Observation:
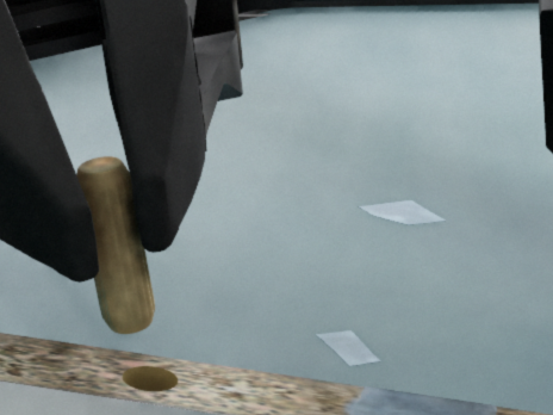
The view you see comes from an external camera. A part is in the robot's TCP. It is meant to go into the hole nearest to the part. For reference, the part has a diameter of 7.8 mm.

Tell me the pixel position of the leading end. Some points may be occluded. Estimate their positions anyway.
(131, 324)
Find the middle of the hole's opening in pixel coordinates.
(150, 379)
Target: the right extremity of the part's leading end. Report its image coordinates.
(156, 321)
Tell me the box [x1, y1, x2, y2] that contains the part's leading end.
[106, 312, 156, 336]
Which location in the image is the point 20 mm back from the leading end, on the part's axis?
(105, 196)
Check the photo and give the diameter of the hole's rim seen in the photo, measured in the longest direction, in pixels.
57 px
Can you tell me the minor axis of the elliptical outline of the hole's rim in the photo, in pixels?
25 px
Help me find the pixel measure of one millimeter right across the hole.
7.0
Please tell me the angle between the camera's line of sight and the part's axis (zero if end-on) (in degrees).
64 degrees
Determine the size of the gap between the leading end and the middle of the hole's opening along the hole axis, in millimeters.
7.8 mm
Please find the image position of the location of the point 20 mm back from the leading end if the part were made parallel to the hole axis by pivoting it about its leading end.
(143, 192)
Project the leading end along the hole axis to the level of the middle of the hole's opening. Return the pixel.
(126, 373)
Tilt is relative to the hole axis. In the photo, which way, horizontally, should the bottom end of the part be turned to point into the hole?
Left
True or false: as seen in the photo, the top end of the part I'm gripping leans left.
True
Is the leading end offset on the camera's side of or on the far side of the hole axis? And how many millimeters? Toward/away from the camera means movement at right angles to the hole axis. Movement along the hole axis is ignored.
far side, 1.0 mm
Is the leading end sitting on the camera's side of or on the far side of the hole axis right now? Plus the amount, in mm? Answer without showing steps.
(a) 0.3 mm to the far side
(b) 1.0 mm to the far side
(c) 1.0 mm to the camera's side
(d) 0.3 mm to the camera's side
b
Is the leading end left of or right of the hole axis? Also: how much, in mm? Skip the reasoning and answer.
left, 3.4 mm
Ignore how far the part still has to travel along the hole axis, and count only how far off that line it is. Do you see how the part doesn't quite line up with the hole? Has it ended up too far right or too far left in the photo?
It's ended up too far left.
